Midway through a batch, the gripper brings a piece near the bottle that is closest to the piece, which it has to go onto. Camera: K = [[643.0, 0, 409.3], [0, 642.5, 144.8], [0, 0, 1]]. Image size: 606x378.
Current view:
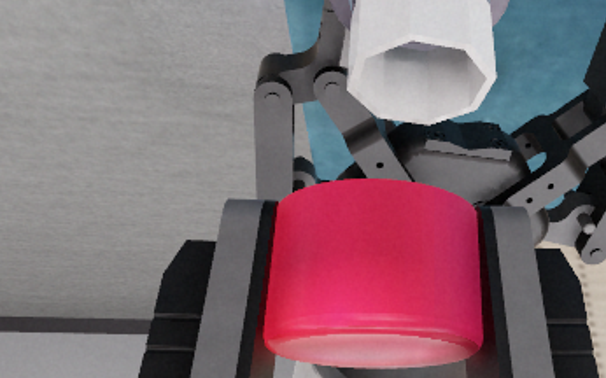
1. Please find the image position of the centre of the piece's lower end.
(377, 220)
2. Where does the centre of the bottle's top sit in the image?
(420, 83)
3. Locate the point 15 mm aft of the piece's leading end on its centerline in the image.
(373, 322)
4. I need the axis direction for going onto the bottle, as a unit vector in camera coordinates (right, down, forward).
[0.00, -0.85, 0.53]
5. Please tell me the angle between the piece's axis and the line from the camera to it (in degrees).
69°
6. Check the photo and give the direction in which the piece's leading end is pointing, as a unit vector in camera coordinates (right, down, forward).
[0.01, -0.89, 0.46]
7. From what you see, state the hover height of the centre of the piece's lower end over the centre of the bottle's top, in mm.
23.1 mm
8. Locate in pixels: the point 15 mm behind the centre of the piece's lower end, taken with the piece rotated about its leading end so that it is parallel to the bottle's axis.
(374, 320)
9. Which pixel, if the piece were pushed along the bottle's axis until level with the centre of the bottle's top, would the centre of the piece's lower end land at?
(380, 94)
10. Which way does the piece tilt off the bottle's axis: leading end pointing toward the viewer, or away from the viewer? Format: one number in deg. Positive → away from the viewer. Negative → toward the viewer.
-4
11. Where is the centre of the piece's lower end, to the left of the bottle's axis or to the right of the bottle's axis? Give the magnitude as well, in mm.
left, 6.6 mm
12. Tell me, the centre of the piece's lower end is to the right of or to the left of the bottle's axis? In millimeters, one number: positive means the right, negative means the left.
-6.6
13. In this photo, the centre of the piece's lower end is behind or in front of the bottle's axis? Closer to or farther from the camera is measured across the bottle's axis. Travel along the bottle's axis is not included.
behind
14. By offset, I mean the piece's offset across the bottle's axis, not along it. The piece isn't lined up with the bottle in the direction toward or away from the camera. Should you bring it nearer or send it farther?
Nearer
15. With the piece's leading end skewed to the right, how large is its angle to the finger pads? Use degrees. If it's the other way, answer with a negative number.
1
